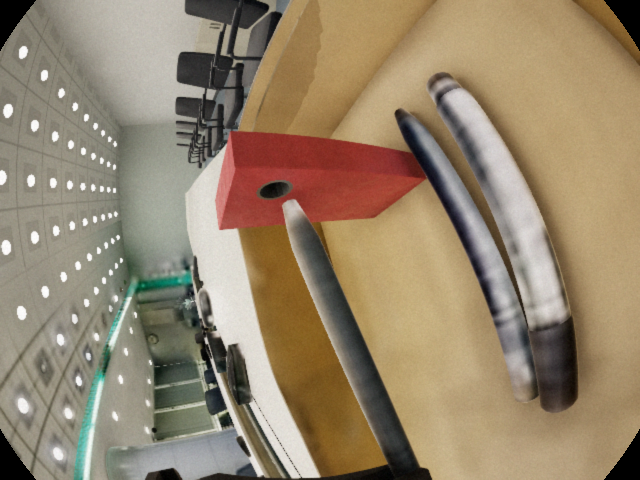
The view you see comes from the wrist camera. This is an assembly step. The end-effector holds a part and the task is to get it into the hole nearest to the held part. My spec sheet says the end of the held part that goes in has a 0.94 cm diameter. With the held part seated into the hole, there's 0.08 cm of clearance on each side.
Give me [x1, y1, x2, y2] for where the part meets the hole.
[210, 150, 330, 270]
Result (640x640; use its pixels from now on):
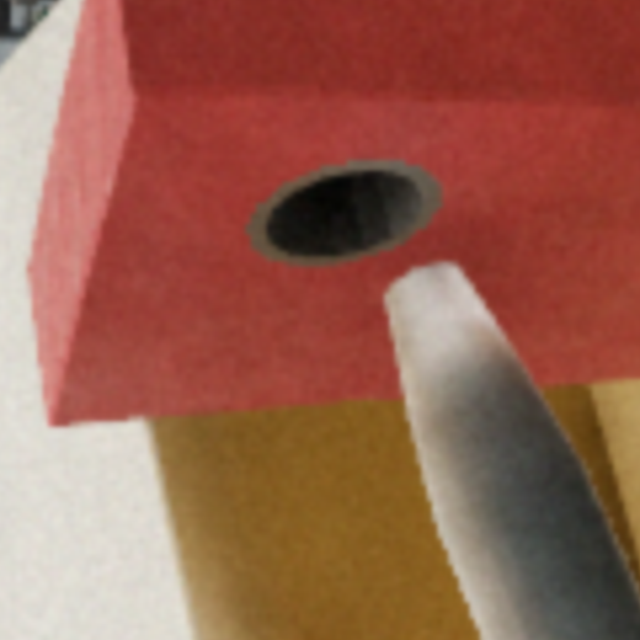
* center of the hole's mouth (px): (345, 216)
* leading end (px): (422, 285)
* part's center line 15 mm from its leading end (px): (499, 469)
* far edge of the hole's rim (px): (355, 252)
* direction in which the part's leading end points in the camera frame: [-0.39, -0.88, 0.26]
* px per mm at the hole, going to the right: 14.6
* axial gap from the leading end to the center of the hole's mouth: 3.3 mm
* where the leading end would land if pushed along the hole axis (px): (412, 245)
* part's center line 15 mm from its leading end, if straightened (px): (473, 477)
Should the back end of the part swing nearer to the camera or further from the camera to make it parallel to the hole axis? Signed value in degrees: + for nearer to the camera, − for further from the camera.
0
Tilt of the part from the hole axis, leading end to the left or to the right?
left
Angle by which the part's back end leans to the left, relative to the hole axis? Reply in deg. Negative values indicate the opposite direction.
-7
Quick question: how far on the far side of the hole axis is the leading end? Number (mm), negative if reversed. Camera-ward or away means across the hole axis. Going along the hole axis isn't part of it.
6.7
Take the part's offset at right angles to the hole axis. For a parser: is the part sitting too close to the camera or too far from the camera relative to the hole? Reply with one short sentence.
It is too far from the camera.
